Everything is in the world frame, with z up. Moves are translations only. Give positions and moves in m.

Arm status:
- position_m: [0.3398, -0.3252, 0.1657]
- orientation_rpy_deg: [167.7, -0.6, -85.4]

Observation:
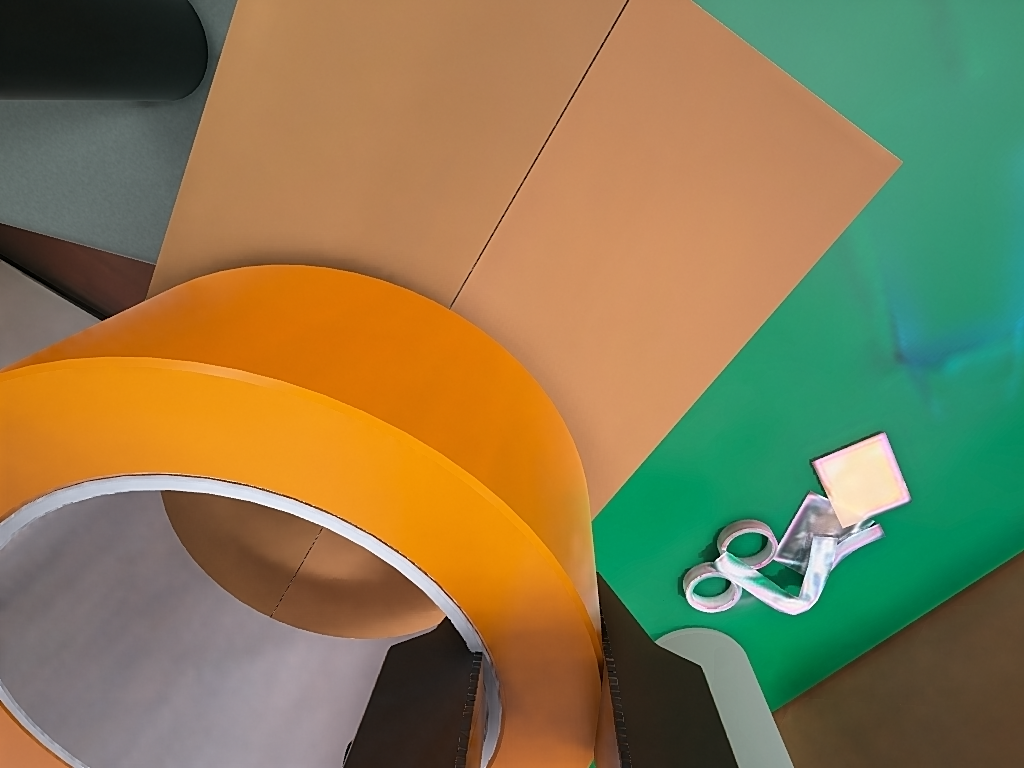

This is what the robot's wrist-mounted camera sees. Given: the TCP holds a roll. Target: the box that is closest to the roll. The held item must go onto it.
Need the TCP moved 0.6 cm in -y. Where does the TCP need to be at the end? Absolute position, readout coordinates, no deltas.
[0.3398, -0.3312, 0.1657]

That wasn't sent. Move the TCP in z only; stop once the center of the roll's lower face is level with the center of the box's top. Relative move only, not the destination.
[0.0000, 0.0000, -0.0244]
